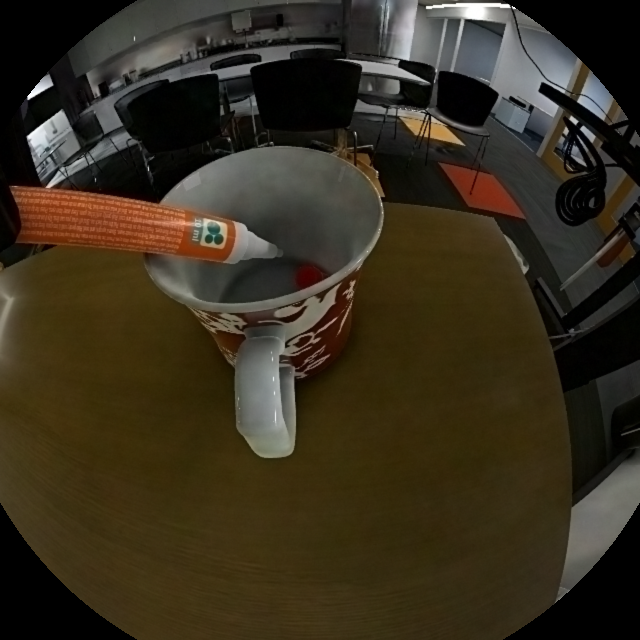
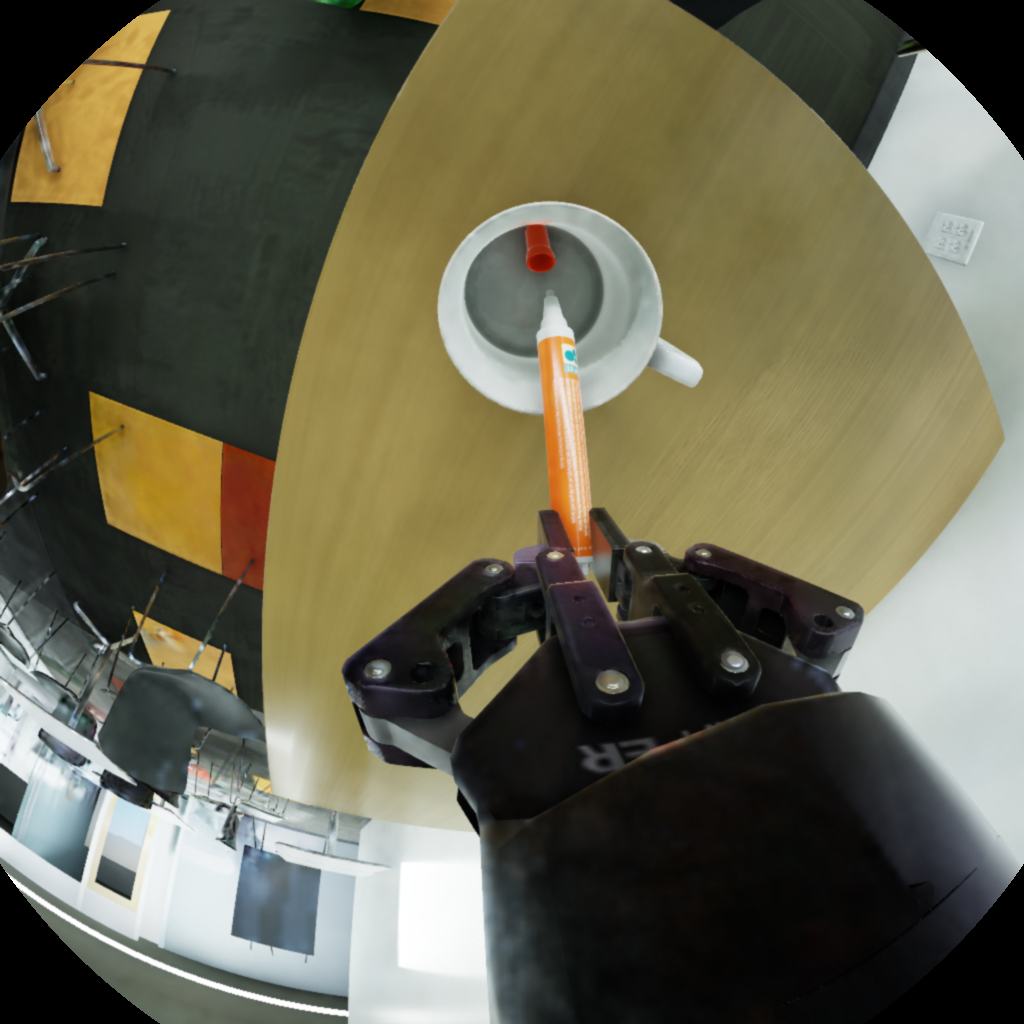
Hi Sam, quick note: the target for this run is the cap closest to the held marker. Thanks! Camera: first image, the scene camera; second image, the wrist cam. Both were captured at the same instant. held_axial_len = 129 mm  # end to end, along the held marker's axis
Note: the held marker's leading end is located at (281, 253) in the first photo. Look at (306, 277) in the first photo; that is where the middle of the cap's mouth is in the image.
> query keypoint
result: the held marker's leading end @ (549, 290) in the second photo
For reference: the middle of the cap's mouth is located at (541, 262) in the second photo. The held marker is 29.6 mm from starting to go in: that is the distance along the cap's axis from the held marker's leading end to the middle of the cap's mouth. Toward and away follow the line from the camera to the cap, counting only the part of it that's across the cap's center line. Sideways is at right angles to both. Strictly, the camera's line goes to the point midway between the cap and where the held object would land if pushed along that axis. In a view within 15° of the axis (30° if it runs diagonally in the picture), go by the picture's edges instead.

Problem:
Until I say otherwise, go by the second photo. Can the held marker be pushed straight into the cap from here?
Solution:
Not yet. Tilt the held marker's back end 6° toward the camera, pivoting on its leading end. Move the held marker 2.1 mm left and 8.7 mm away from the camera. Then guide it straight in.
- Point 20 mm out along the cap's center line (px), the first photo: (282, 270)
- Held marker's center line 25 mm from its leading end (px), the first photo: (235, 243)
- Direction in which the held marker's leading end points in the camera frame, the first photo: [0.62, -0.01, 0.78]
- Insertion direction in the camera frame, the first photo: [0.55, 0.06, 0.84]
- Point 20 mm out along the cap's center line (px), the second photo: (545, 288)
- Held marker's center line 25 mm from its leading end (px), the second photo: (555, 334)
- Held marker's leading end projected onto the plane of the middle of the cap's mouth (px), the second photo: (543, 250)
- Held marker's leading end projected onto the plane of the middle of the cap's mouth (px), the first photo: (317, 267)
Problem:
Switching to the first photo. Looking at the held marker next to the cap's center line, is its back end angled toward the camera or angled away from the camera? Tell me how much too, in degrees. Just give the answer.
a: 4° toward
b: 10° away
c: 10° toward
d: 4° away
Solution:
d
